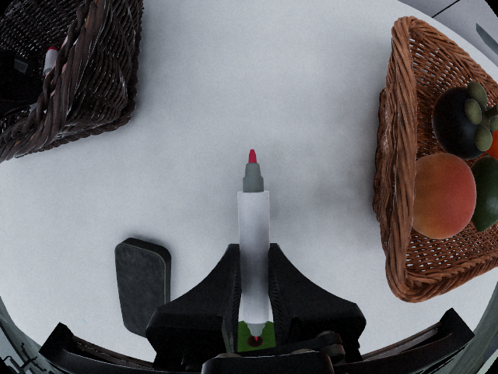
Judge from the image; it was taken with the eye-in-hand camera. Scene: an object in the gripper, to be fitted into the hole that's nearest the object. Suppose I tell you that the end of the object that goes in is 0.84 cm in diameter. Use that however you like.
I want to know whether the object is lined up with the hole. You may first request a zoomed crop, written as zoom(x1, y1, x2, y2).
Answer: zoom(190, 274, 290, 374)
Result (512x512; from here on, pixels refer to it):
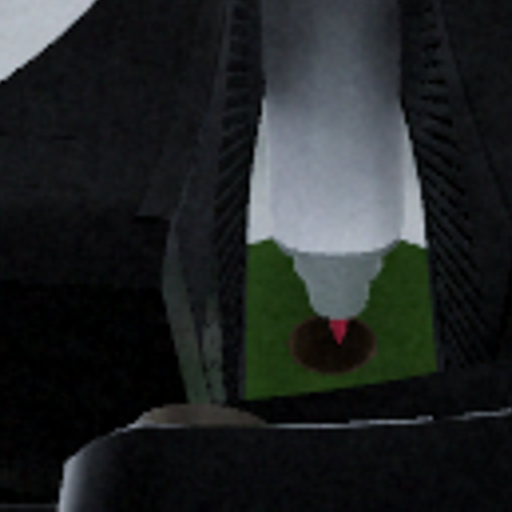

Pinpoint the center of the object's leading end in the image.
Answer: (339, 341)

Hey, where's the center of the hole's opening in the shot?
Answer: (332, 343)

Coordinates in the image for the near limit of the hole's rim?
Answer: (331, 372)

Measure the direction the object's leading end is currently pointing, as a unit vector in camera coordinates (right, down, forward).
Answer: [0.03, 1.00, 0.05]

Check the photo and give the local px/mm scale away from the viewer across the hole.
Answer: 5.0

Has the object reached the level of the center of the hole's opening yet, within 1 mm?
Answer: no

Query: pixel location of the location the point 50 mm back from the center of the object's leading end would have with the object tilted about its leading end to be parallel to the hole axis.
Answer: (343, 43)

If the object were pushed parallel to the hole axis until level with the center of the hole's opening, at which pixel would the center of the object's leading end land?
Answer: (339, 364)

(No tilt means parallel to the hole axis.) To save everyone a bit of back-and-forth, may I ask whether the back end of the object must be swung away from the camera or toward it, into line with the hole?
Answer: Toward

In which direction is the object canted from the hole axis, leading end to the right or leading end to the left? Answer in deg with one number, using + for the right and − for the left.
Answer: 1.1

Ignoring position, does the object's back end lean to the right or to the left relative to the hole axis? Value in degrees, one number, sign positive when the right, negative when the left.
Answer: -1.1

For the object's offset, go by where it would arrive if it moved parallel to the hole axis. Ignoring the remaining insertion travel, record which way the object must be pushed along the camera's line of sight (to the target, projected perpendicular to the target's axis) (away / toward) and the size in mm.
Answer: Away, 4.1 mm
